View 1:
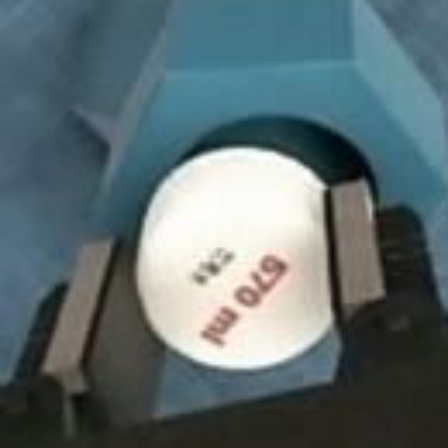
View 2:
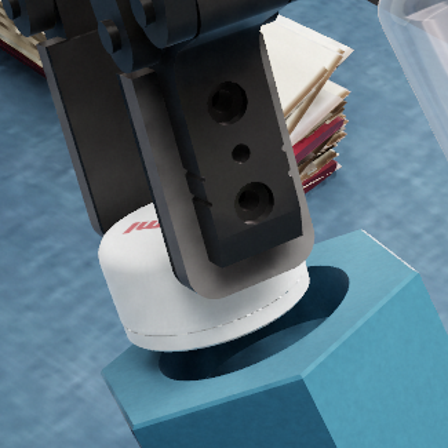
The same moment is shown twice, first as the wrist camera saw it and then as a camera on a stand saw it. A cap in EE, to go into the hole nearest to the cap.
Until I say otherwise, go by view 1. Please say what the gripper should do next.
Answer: Swing the cap's tail end 7.9° away from the camera, pivoting on its leading end. Shift the cap 4.7 mm right and 4.5 mm toward the camera. Then guide it straight in.
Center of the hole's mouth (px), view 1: (273, 202)
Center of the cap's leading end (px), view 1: (243, 232)
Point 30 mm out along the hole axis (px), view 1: (268, 326)
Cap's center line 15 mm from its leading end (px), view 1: (240, 282)
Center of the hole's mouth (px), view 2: (253, 321)
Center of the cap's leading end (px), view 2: (218, 308)
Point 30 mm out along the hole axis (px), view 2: (174, 165)
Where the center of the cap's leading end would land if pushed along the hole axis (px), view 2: (226, 323)
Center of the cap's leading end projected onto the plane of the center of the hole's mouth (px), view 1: (244, 221)
